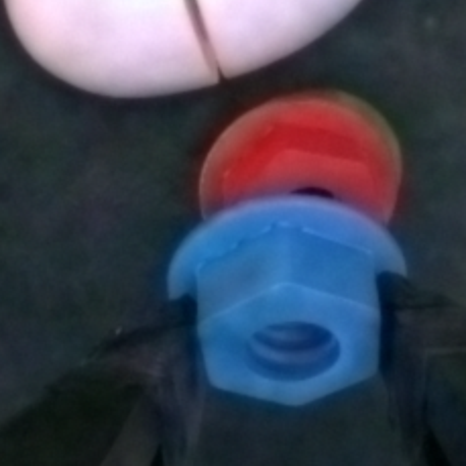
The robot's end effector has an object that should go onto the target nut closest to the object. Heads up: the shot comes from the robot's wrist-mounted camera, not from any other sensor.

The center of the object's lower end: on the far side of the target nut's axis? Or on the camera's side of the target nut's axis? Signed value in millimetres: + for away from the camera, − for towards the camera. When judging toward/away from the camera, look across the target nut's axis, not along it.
1.1
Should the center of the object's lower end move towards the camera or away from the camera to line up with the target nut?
Towards
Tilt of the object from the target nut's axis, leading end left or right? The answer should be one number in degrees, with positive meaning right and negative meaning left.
5.9
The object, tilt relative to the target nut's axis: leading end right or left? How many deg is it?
Right, 5.9 degrees
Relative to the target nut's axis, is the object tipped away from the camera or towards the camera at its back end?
Away
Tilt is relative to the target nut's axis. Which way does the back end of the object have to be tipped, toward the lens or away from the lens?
Toward the lens
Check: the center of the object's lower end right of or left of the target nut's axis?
Left
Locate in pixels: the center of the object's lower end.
(286, 280)
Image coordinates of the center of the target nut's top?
(309, 225)
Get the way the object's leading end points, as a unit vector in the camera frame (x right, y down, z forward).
[-0.02, -0.72, 0.70]
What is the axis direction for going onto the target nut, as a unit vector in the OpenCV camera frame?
[-0.07, -0.51, 0.85]
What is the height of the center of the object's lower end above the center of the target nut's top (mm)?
12.4 mm
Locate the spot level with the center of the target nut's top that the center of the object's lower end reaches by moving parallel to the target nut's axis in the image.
(278, 238)
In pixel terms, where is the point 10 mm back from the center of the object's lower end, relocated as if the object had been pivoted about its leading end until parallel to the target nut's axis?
(294, 320)
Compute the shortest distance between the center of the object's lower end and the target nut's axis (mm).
5.4 mm
